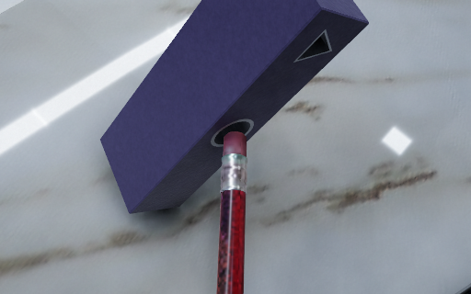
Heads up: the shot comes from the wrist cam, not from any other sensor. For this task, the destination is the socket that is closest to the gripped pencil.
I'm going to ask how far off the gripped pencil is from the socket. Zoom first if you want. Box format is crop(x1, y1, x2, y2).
crop(180, 110, 320, 250)
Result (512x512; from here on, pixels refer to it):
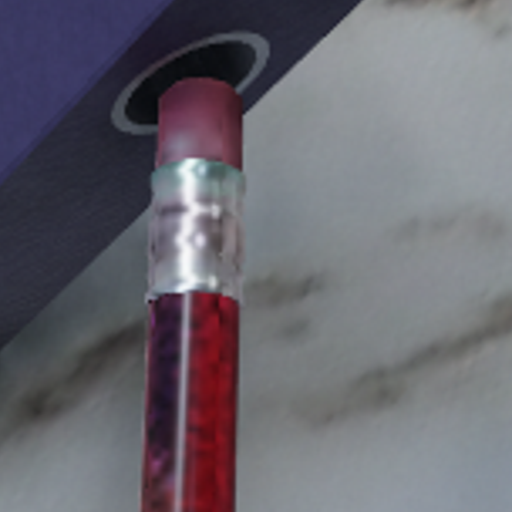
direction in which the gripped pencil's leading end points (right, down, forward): [0.03, -0.91, 0.42]

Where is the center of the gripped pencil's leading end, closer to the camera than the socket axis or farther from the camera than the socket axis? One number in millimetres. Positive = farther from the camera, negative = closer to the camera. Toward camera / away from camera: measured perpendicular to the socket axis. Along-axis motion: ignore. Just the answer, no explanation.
-2.1
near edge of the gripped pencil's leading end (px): (194, 73)
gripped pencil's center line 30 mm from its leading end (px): (190, 435)

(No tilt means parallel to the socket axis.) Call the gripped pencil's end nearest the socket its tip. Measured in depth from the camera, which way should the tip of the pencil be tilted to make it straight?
Toward the camera
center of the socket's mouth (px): (191, 84)

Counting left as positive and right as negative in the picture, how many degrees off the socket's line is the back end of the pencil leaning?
26°

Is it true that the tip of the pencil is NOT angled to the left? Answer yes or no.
yes
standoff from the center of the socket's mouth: 2.1 mm
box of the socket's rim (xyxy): [124, 40, 256, 125]
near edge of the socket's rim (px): (176, 57)
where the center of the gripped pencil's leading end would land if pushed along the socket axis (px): (191, 72)
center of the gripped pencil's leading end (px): (201, 92)
